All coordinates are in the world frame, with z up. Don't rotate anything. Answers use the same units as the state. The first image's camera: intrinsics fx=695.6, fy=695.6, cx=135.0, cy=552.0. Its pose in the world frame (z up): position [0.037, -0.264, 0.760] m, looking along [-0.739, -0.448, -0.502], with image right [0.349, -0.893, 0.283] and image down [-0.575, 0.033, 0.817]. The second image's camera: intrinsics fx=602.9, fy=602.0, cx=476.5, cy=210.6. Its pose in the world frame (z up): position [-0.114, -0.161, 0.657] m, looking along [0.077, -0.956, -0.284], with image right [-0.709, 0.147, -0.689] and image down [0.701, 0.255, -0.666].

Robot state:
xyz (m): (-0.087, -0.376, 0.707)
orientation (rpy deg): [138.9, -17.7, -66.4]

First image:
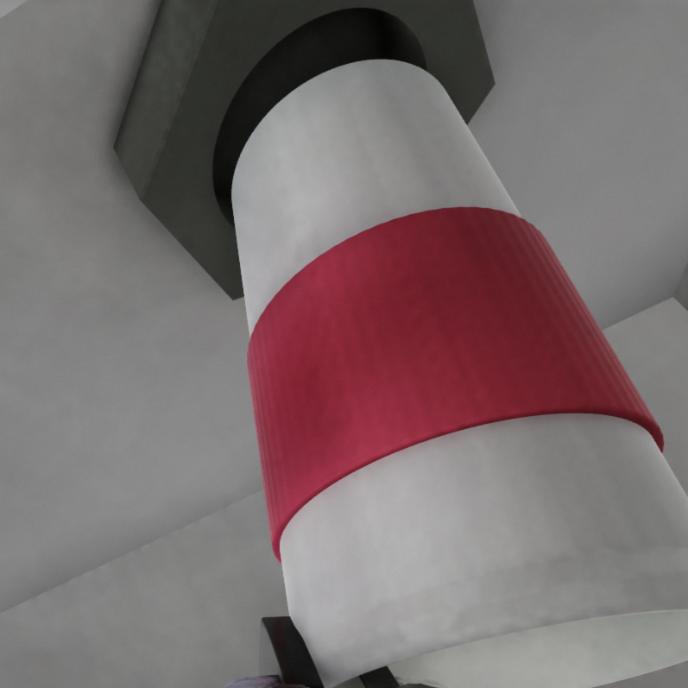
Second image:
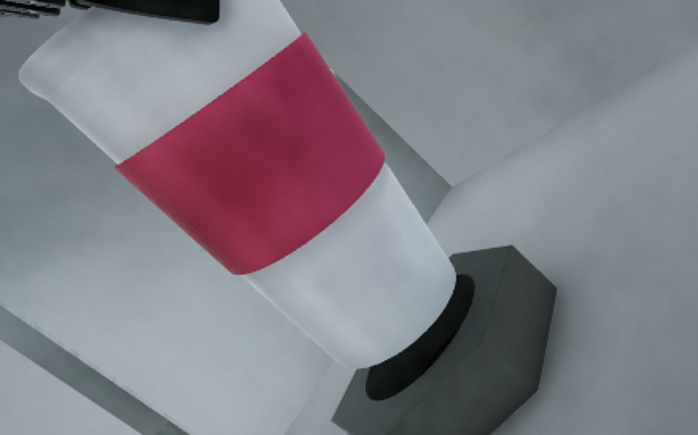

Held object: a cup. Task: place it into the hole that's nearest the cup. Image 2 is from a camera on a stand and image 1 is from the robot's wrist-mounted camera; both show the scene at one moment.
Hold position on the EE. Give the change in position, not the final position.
(0.000, 0.000, 0.000)
